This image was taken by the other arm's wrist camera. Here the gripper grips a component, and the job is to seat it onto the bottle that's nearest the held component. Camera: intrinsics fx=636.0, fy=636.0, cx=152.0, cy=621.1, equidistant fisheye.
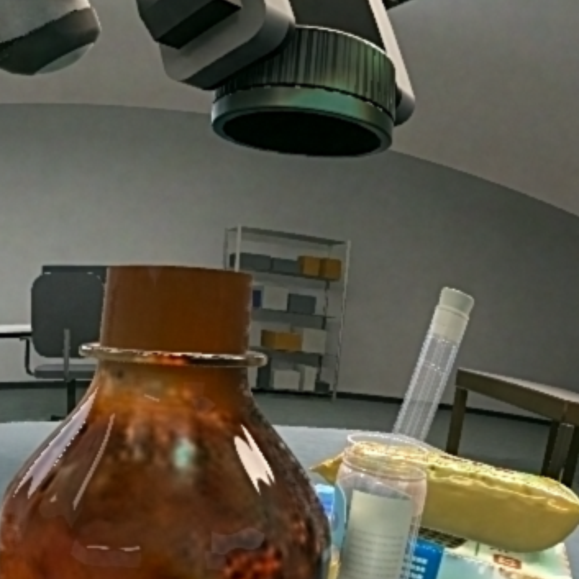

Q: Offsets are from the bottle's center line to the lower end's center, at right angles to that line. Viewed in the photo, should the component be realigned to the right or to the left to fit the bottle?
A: Left
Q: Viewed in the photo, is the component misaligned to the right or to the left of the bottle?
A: Right
